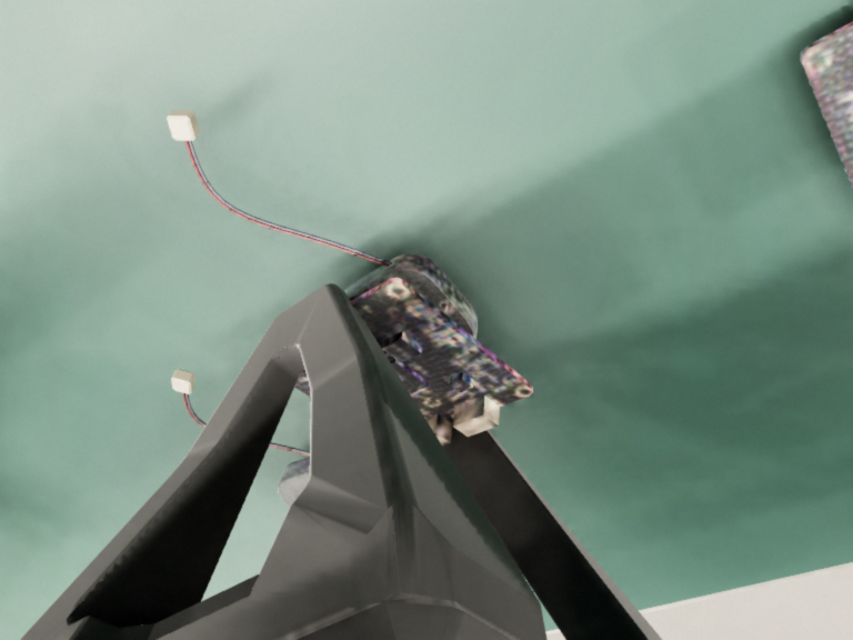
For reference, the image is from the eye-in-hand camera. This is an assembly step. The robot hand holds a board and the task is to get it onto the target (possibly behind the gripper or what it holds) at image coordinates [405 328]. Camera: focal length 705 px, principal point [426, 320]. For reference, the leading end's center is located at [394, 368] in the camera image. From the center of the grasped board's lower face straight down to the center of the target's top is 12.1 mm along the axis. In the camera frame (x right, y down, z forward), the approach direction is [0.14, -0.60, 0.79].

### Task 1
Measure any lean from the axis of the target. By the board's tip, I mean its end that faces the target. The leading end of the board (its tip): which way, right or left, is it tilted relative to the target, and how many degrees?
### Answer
Left, 4.7°
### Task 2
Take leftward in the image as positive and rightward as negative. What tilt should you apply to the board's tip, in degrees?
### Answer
-4.7°
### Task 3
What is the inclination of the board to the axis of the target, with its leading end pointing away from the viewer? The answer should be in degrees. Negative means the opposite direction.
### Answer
-12.3
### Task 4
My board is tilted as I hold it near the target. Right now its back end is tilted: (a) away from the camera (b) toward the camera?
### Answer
a
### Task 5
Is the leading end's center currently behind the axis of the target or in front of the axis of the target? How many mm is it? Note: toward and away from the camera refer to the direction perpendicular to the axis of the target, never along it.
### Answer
Behind, 0.4 mm
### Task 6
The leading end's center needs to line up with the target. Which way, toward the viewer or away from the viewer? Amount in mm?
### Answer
Toward, 0.4 mm
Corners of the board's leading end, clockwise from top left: [255, 353], [397, 271], [536, 384], [392, 440]
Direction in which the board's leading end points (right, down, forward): [0.10, -0.76, 0.64]
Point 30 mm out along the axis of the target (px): [377, 436]
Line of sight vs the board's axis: 54.8°
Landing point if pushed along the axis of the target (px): [405, 329]
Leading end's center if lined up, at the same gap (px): [395, 367]
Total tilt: 13.2°
